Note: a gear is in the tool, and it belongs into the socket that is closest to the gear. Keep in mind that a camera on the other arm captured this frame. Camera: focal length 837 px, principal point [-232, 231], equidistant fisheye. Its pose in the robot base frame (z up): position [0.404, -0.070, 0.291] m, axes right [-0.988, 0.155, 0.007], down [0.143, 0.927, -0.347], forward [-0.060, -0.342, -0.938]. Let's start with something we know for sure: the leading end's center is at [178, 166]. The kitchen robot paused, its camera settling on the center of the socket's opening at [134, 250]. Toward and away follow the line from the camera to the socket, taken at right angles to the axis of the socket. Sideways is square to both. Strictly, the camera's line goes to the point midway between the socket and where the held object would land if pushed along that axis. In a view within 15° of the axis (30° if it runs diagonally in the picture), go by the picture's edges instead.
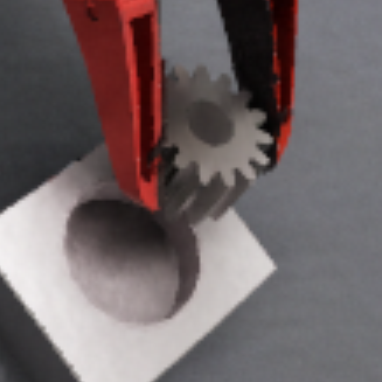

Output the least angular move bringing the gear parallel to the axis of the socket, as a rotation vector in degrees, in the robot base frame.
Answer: [-5, -2, 0]
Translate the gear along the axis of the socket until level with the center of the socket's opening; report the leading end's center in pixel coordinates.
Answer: [164, 179]
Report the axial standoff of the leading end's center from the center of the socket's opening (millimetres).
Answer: 10.2 mm
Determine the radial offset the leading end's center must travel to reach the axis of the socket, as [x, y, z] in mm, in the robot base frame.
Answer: [18.8, 21.5, 0.0]
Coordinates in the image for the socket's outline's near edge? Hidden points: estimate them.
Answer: [83, 296]
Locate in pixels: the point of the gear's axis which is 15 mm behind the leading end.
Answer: [196, 141]
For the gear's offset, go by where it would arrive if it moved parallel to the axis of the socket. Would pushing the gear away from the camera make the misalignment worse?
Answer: Yes
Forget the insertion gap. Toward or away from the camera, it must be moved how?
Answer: Toward the camera
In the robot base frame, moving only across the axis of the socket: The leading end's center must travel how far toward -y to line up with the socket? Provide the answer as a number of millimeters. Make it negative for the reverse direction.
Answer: -21.5
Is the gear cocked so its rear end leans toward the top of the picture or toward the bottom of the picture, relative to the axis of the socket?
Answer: up
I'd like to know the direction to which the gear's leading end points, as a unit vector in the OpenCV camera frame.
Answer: [0.04, 0.43, 0.90]
